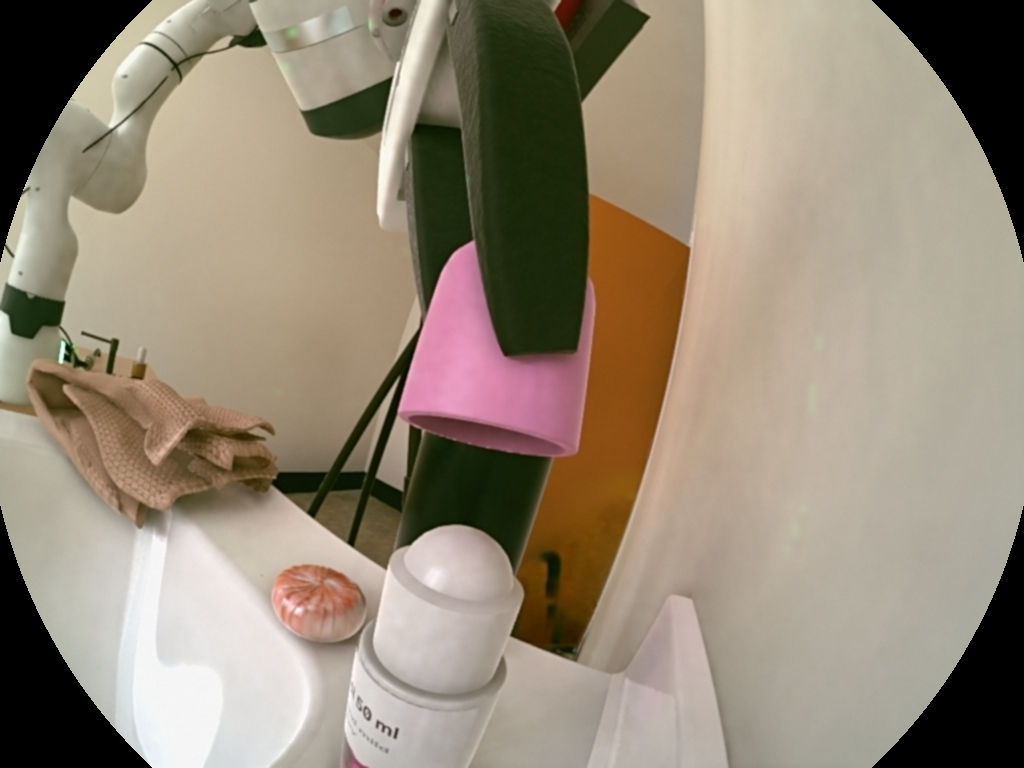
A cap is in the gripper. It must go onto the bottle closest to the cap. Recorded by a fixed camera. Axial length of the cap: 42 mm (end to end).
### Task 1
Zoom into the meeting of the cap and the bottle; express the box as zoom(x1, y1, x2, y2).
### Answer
zoom(360, 300, 650, 590)
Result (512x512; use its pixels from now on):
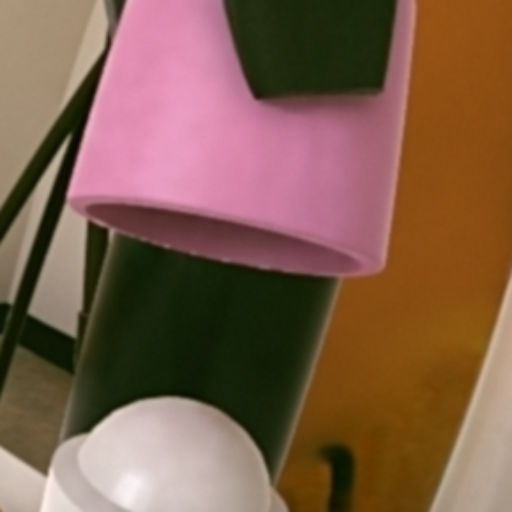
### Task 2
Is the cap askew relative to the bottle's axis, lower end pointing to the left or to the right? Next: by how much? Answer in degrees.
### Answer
4 degrees right
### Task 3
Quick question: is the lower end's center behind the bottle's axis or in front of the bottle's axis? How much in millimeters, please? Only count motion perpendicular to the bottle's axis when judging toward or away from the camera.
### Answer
1.4 mm in front
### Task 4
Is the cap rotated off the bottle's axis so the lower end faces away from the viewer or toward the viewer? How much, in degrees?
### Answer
13 degrees toward
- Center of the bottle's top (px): (195, 408)
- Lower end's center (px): (223, 243)
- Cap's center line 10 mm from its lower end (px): (240, 160)
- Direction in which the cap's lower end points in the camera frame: [-0.19, 0.94, -0.29]
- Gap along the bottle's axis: 20.5 mm
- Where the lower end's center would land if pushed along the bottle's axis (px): (176, 406)
